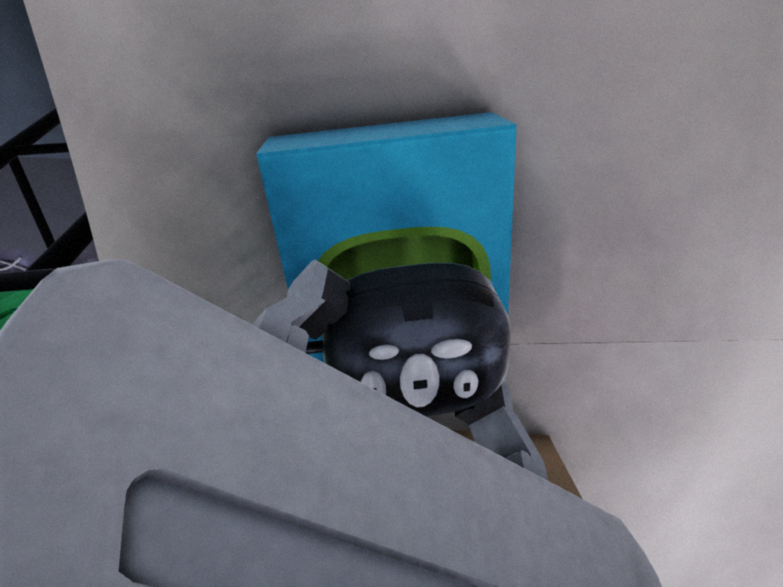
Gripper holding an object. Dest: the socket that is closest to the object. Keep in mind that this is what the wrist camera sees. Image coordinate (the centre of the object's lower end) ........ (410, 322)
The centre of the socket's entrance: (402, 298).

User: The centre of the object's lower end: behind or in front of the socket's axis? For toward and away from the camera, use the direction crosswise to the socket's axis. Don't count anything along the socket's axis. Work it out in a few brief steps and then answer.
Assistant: Leading end at (410, 322), socket at (402, 298)
Gap along the axis ≈ 20.7 mm
Pushed straight in, it lands at (404, 296)
Its miss has a component of 1.7 px toward the viewer
Scale that way ≈ 2.0 px/mm
Offset = 1.7 / 2.0 = 0.8 mm
Answer: In front

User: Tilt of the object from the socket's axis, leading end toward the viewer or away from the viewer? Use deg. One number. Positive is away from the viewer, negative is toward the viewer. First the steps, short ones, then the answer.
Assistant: If it were straight, the object would be seen about 34° from end-on
It's seen about 38° from end-on
Its tail end leans 38 - 34 = 4° away from the viewer, so its leading end points toward the viewer
Answer: -4

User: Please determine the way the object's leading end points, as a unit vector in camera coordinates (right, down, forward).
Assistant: [-0.10, -0.55, 0.83]
